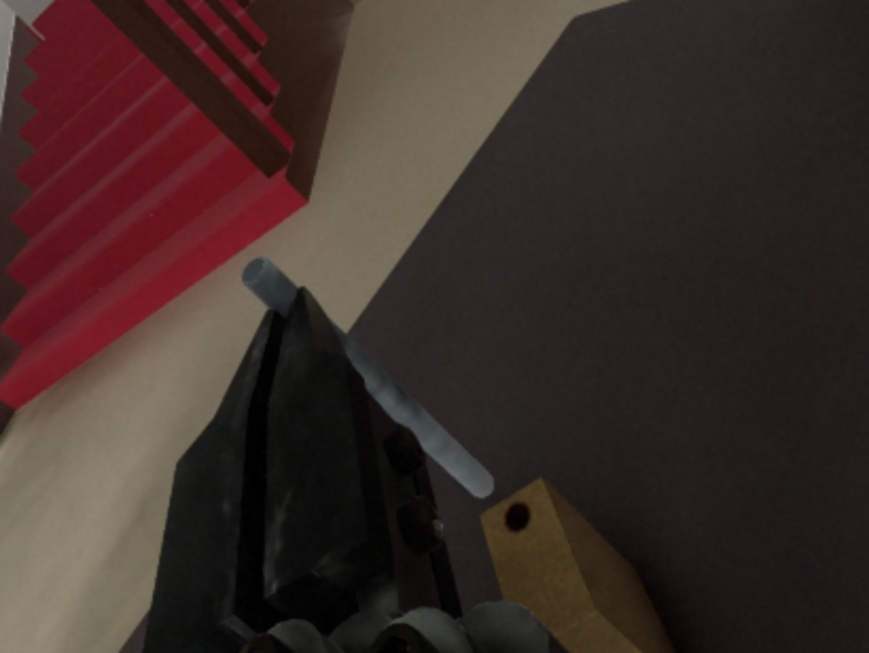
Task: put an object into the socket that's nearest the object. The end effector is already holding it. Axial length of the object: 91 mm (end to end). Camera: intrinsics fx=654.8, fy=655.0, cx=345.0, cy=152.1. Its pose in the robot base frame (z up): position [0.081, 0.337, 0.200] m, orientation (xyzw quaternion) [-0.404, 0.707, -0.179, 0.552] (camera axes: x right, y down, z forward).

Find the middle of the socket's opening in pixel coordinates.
[517, 517]
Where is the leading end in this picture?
[483, 485]
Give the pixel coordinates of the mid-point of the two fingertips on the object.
[296, 294]
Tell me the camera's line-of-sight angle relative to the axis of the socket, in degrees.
41
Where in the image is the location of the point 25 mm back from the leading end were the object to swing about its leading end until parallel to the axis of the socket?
[422, 427]
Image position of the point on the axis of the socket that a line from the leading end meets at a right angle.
[473, 475]
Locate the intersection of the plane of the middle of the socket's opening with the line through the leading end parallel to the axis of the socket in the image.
[528, 527]
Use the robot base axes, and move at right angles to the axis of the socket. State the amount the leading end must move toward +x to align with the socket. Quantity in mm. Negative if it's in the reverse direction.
4.0
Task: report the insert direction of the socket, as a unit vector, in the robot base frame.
[0.00, 0.00, -1.00]
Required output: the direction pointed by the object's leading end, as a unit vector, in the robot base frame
[0.18, 0.09, -0.98]
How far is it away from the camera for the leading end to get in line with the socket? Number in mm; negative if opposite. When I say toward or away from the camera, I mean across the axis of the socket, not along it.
4.4
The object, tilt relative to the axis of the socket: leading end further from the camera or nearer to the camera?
Further
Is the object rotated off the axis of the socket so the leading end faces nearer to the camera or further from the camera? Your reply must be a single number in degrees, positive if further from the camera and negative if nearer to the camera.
11
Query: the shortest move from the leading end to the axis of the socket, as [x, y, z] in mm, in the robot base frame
[4.0, 1.8, 0.0]
